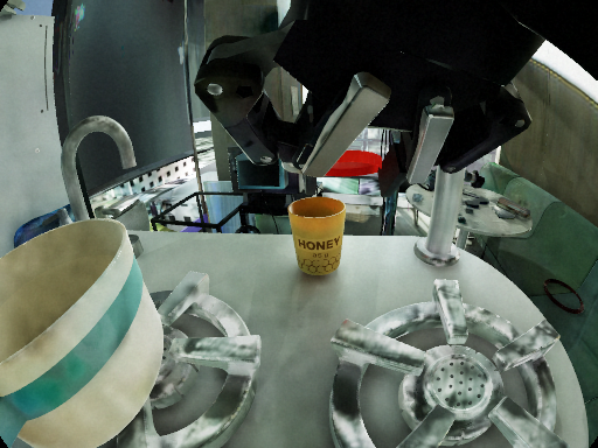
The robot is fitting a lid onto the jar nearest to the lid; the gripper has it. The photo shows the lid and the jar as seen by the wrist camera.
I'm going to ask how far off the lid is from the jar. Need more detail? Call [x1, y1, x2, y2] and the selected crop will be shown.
[280, 80, 470, 270]
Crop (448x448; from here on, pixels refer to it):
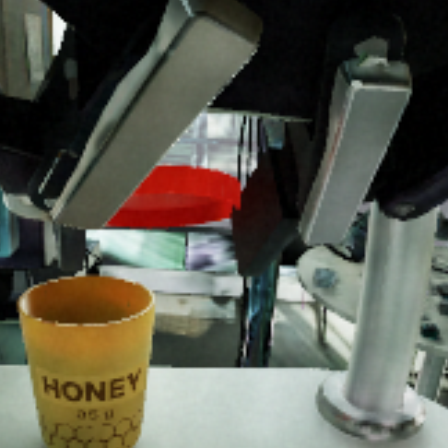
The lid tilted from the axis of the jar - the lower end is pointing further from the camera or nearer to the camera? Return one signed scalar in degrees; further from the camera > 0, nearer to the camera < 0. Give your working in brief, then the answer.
If it were straight, the lid would be seen about 76° from end-on
It's seen about 102° from end-on
Its tail end leans 102 - 76 = 26° further from the camera, so its lower end points nearer to the camera
Answer: -26
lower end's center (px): x=157, y=212
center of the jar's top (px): x=86, y=297
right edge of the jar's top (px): x=156, y=297
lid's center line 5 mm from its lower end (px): x=157, y=196
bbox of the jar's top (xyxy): [16, 274, 156, 326]
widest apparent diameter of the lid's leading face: 170 px
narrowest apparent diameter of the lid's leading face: 35 px
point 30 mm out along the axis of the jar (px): x=83, y=207
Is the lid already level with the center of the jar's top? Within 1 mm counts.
no
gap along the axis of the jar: 30.0 mm
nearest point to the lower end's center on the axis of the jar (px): x=83, y=207
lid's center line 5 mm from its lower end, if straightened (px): x=157, y=196
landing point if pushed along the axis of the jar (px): x=156, y=306
